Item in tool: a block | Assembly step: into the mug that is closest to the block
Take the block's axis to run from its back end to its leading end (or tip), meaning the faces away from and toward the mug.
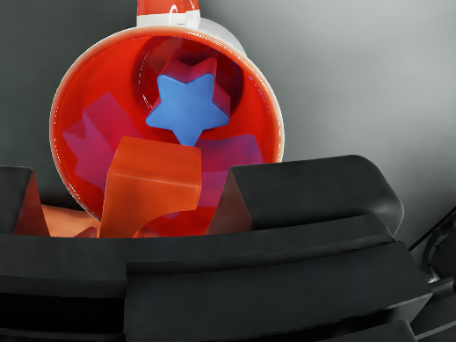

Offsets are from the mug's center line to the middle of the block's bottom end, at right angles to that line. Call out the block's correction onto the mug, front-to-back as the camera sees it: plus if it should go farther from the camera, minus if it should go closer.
-26.5 mm
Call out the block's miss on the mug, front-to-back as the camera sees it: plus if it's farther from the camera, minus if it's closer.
+26.5 mm
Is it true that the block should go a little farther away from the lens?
No
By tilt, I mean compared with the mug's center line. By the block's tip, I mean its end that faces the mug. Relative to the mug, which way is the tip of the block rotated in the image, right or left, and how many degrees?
Left, 5 degrees
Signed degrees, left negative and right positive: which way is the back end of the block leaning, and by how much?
+5°
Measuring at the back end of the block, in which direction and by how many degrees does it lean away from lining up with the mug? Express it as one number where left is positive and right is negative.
-5°
